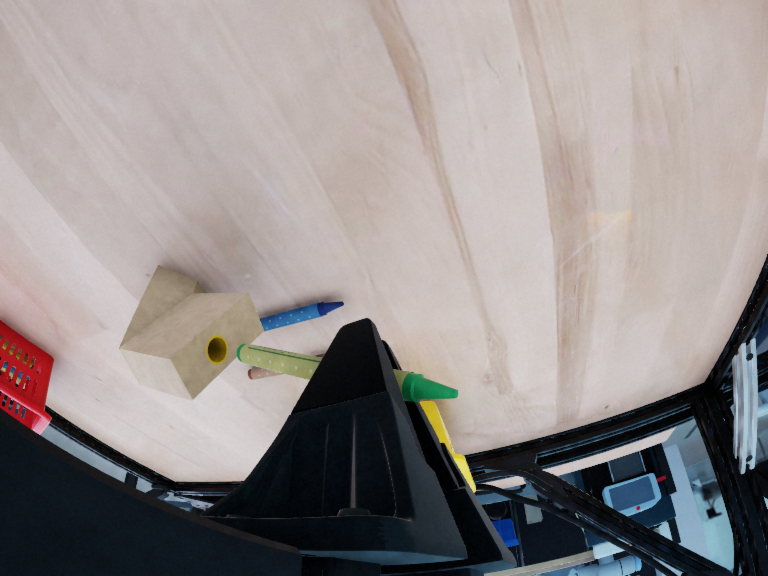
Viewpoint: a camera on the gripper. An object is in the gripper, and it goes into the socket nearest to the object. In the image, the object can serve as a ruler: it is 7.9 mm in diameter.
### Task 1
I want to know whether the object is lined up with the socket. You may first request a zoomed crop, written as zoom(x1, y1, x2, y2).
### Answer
zoom(190, 300, 320, 430)
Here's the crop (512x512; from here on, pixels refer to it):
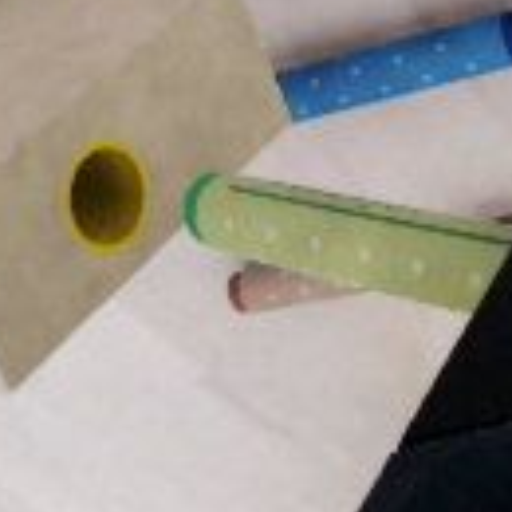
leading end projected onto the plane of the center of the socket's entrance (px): (107, 195)
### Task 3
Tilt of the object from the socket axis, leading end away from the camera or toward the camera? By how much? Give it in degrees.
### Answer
away, 11.2 degrees
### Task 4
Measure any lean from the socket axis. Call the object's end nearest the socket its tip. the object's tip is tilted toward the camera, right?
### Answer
no
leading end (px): (212, 208)
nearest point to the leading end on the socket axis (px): (212, 209)
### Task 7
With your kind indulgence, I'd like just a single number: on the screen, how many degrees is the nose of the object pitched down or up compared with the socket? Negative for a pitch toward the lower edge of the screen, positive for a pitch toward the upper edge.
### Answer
+3.7°
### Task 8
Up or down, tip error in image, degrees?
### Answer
Up 3.7°
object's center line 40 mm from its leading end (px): (478, 267)
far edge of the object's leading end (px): (242, 212)
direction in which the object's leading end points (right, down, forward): [-0.80, 0.00, 0.60]
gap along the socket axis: 16.5 mm
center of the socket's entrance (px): (107, 196)
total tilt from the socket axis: 11.8 degrees
